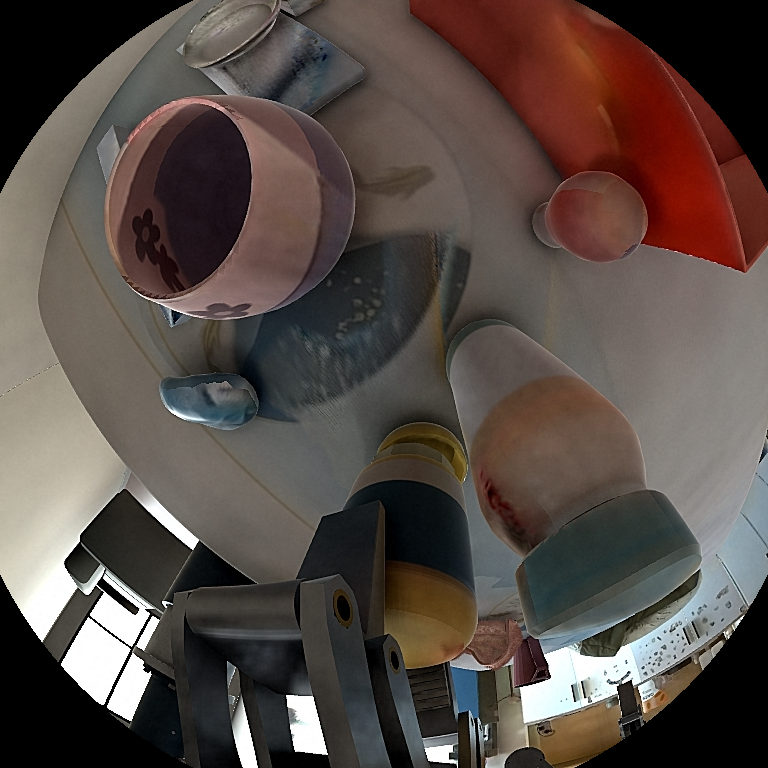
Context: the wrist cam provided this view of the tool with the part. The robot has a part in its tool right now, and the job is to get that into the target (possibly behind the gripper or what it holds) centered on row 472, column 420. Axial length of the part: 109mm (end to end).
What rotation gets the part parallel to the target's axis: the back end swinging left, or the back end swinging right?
right
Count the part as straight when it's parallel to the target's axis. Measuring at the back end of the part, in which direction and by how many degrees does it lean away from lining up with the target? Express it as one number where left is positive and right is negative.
+4°
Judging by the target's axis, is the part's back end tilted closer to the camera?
yes
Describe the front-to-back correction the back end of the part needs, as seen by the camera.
Leaning away from the camera
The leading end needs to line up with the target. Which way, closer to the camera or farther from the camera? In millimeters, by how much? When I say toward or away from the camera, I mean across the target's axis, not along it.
4.5 mm farther
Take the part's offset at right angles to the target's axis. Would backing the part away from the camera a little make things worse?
No
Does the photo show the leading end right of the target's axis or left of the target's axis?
left
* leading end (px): (410, 480)
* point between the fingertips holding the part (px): (388, 569)
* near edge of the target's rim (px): (420, 437)
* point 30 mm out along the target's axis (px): (421, 506)
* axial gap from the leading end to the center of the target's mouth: 12.6 mm
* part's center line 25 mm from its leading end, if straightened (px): (410, 510)
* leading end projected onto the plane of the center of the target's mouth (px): (411, 467)
